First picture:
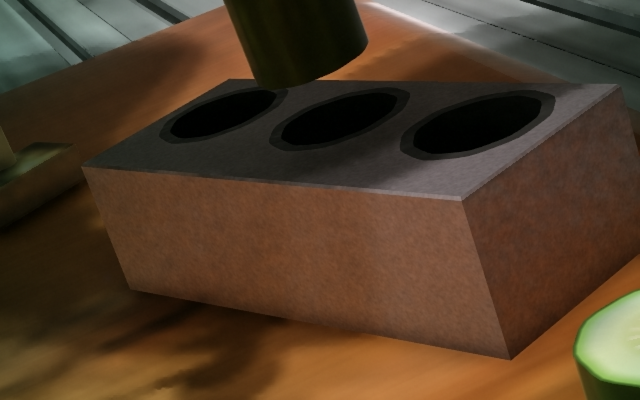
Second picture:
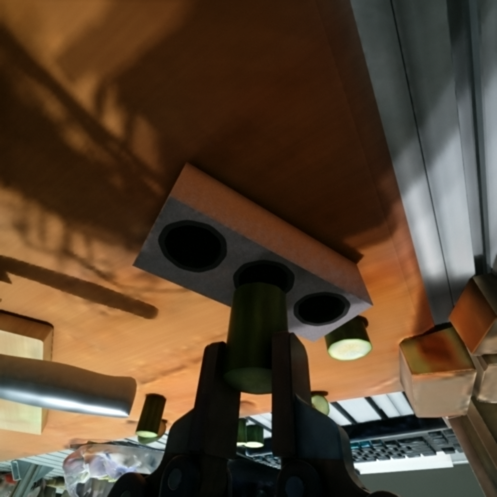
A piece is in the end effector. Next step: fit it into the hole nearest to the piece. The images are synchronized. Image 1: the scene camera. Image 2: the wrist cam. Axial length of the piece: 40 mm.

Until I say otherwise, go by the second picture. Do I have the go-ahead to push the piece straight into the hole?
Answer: No. Shift the piece 2.4 mm right and 2.2 mm away from the camera. Then guide it straight in.
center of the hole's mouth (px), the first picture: (338, 118)
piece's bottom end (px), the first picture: (311, 62)
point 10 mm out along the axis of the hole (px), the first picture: (325, 78)
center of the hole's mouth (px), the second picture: (263, 282)
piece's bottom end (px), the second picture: (259, 299)
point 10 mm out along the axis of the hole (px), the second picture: (263, 296)
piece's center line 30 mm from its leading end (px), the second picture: (257, 357)
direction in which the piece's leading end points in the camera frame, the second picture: [0.06, -0.67, 0.74]
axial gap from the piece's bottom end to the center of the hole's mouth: 13.8 mm
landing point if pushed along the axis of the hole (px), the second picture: (259, 279)
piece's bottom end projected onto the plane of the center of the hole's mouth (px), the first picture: (330, 117)
